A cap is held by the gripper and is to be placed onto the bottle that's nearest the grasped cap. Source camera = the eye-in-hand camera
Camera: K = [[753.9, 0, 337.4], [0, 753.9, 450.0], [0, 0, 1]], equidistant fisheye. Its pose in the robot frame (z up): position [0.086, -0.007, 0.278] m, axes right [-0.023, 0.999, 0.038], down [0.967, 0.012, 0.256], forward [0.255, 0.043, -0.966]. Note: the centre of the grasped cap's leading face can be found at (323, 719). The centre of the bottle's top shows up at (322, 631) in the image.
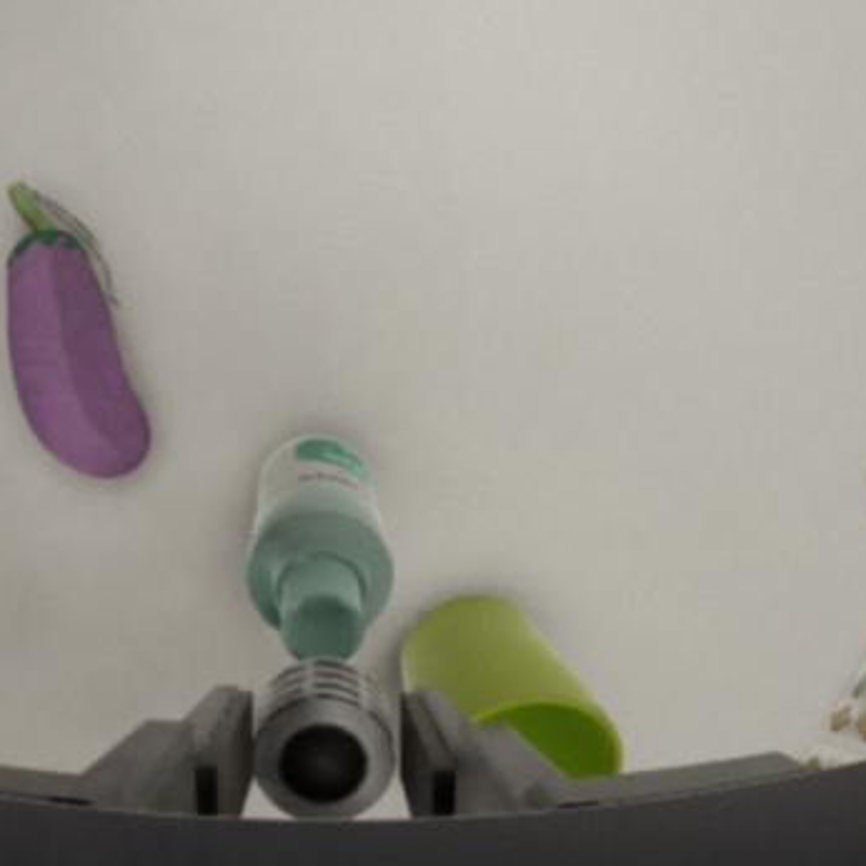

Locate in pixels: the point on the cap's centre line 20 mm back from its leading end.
(323, 757)
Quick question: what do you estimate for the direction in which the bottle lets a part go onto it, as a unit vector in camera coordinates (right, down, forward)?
[-0.04, -0.26, 0.97]
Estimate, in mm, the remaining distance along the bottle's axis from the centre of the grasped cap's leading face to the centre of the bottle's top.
29.7 mm
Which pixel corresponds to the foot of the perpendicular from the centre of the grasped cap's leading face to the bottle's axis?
(325, 700)
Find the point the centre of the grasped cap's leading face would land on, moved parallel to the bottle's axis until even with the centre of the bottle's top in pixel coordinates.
(320, 648)
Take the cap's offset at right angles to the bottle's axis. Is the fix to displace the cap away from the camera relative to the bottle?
No
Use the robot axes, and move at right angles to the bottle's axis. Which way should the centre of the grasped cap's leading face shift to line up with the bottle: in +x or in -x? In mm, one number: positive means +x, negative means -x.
-4.8
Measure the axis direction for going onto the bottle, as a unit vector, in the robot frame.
[0.00, 0.00, -1.00]
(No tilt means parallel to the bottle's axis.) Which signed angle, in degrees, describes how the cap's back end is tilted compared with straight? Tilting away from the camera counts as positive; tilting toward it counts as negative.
-15°
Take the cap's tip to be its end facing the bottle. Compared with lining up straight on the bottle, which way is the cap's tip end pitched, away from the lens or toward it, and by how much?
Away from the lens, 15°
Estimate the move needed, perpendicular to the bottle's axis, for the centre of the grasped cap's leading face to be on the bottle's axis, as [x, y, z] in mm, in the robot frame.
[-4.8, 0.3, 0.0]
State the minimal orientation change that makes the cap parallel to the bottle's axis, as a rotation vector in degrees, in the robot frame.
[-1, 15, 0]
